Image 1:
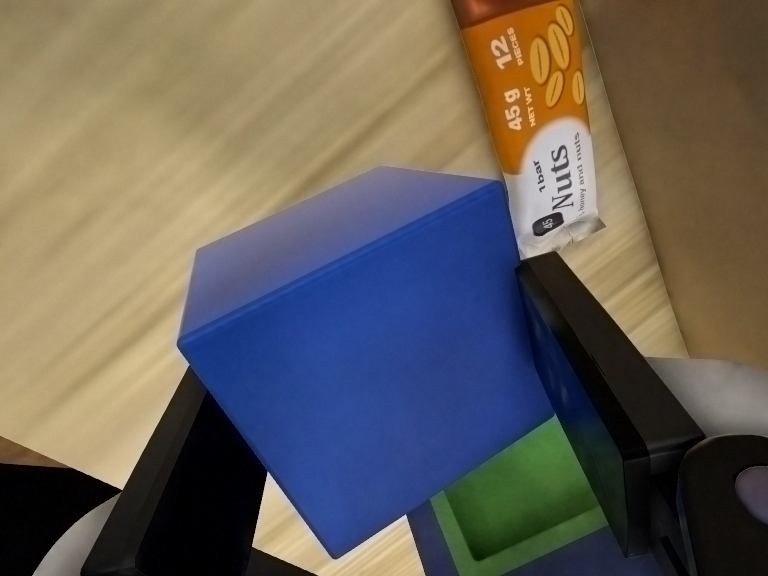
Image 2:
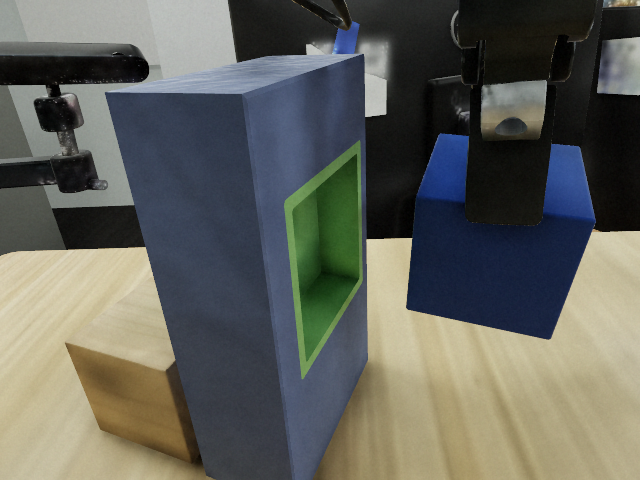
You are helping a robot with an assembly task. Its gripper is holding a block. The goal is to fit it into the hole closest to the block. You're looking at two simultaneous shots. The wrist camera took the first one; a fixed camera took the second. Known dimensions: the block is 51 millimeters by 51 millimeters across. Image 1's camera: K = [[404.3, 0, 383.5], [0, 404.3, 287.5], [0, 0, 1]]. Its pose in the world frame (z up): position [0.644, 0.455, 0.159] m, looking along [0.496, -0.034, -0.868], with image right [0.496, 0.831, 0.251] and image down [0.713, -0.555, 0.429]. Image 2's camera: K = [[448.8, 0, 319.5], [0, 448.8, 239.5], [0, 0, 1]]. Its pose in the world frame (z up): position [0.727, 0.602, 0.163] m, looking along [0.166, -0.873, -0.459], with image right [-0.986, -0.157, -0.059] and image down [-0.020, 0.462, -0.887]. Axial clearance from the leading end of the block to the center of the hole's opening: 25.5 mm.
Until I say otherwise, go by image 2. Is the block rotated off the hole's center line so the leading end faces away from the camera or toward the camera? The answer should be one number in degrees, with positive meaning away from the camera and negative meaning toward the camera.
-4
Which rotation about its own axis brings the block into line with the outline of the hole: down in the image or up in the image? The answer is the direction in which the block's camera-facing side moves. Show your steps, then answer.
Across its leading end, its midline runs from [417, 269] to [428, 160]
Matched to the hole, that would run from [415, 274] to [430, 156]
So it's rolled about 9° down in the image
Final answer: Up
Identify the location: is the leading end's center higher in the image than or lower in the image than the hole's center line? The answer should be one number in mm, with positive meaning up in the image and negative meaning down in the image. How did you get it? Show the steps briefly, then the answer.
Leading end at [422, 219], hole at [333, 251]
Gap along the axis ≈ 25.5 mm
Pushed straight in, it lands at [360, 212]
Its miss has a component of 42.2 px up in the image
Scale that way ≈ 2.59 px/mm
Offset = 42.2 / 2.59 = 16.3 mm
Final answer: 16.3
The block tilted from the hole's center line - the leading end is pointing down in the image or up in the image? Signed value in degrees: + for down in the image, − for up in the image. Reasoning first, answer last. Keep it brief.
Leading end at [422, 219]
50 mm back along its center line: [563, 240]
If it were straight, that would be at [565, 235]
The difference has a component of 4.9 px down in the image
At about 2.83 px/mm, that's 4.9 / 2.83 = 1.7 mm
Its tail end leans asin(1.7 / 50) = 2° that way, so its leading end points up in the image
Final answer: -2
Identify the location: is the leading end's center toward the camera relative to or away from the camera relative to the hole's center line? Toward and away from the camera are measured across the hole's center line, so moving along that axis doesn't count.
Away
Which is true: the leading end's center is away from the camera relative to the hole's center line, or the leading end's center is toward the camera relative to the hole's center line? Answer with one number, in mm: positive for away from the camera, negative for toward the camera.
26.4
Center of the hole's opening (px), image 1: [520, 422]
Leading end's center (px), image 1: [400, 409]
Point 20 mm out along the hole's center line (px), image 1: [511, 371]
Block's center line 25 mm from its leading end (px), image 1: [363, 329]
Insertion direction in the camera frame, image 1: [0.28, 0.83, 0.49]
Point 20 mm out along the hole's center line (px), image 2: [387, 259]
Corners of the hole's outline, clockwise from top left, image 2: [291, 209], [357, 152], [359, 278], [306, 363]
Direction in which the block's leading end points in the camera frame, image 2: [-0.94, -0.17, 0.30]
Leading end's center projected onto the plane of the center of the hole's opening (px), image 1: [424, 471]
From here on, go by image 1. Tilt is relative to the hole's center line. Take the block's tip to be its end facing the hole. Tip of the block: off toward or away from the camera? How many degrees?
Toward, 3°
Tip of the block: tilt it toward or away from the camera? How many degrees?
Away, 3°
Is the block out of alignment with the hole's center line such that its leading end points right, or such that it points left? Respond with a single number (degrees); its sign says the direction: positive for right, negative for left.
4
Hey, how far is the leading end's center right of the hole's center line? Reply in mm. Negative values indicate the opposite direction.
-29.7
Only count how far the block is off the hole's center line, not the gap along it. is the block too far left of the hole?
yes
